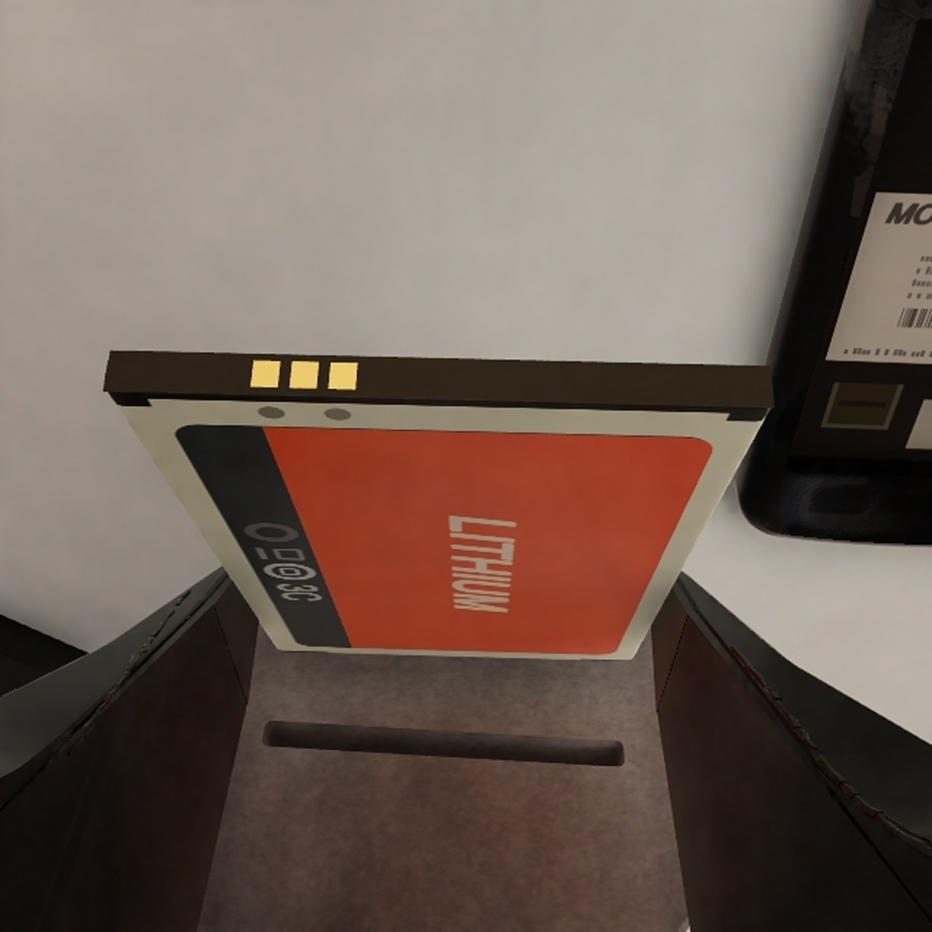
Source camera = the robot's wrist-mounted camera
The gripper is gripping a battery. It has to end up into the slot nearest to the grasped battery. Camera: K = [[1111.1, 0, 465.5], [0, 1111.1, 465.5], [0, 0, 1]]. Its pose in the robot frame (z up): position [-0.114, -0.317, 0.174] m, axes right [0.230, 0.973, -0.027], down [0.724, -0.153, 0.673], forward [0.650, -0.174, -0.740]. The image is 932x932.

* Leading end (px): [454, 643]
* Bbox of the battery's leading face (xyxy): [280, 626, 628, 661]
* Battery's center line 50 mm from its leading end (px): [447, 532]
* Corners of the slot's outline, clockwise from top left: [266, 720], [623, 741], [624, 767], [260, 746]
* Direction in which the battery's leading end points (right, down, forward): [0.01, 0.40, 0.92]
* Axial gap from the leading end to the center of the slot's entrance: 11.3 mm
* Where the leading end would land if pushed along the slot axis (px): [453, 687]

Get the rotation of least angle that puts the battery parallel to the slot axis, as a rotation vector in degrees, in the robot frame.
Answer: [-6, -24, -1]

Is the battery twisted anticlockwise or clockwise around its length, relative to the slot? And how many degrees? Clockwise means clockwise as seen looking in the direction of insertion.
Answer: Anticlockwise, 1.3 degrees

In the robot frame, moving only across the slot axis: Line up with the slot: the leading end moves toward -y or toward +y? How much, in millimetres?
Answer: -y, 1.1 mm

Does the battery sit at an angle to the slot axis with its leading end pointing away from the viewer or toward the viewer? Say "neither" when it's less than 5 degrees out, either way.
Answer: Away

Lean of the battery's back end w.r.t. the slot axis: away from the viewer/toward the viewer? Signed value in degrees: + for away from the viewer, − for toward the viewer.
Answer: -24.3

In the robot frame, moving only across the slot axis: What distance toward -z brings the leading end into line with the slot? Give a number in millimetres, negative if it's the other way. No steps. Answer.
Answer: -10.5

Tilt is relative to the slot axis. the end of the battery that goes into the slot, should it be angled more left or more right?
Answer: left

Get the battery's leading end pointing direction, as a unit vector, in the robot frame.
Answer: [0.89, -0.21, -0.41]

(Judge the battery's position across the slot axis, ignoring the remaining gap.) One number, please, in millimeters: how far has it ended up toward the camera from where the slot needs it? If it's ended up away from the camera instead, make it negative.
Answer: -10.5 mm

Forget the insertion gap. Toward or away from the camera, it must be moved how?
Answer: Toward the camera
